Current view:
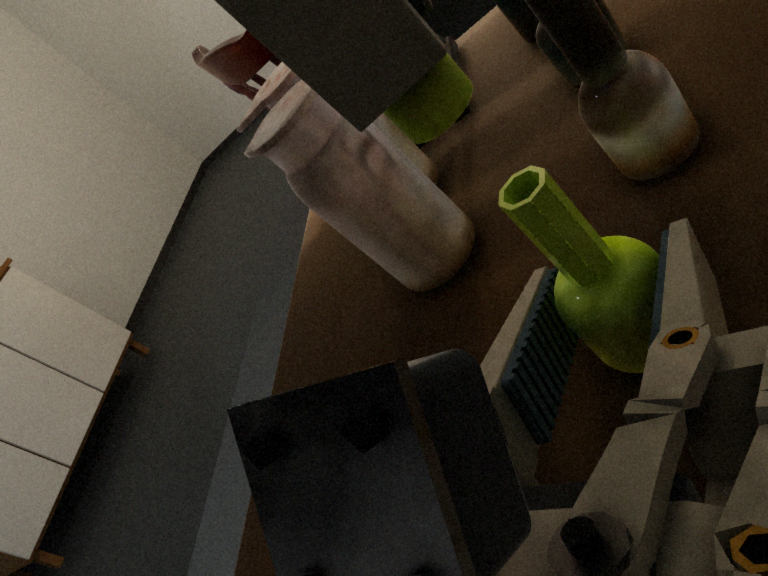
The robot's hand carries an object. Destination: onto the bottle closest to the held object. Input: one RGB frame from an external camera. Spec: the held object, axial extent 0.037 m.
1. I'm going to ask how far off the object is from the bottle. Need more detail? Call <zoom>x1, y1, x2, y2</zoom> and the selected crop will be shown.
<zoom>370, 20, 610, 260</zoom>
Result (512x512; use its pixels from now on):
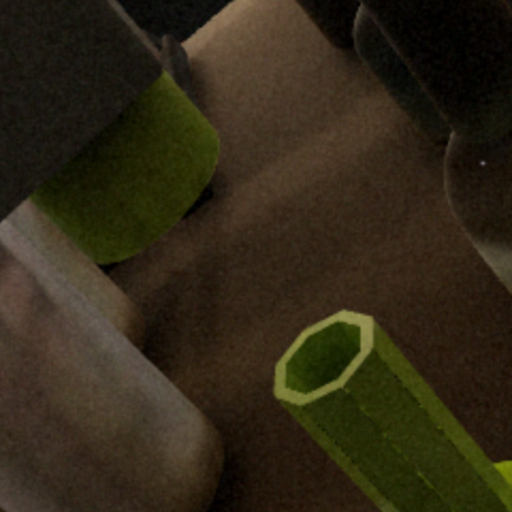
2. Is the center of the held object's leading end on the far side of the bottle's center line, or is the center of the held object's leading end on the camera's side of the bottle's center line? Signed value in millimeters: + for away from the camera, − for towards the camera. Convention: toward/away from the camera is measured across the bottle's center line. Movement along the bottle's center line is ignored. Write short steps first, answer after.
Bottom at [154, 200], bottle at [321, 357]
Gap along the axis ≈ 26.5 mm
Pushed straight on, it lands at [308, 369]
Its miss has a component of 0.8 px towards the camera
Scale that way ≈ 5.13 px/mm
Offset = 0.8 / 5.13 = 0.2 mm
Answer: -0.2
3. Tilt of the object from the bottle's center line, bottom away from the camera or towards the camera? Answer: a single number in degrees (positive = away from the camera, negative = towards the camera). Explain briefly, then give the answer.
If it were straight, the object would be seen about 67° from end-on
It's seen about 68° from end-on
Its upper end leans 68 - 67 = 1° away from the camera, so its bottom points towards the camera
Answer: -1
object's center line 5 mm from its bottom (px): [121, 163]
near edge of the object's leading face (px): [177, 226]
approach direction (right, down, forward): [0.68, 0.53, 0.51]
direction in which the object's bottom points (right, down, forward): [0.69, 0.54, 0.49]
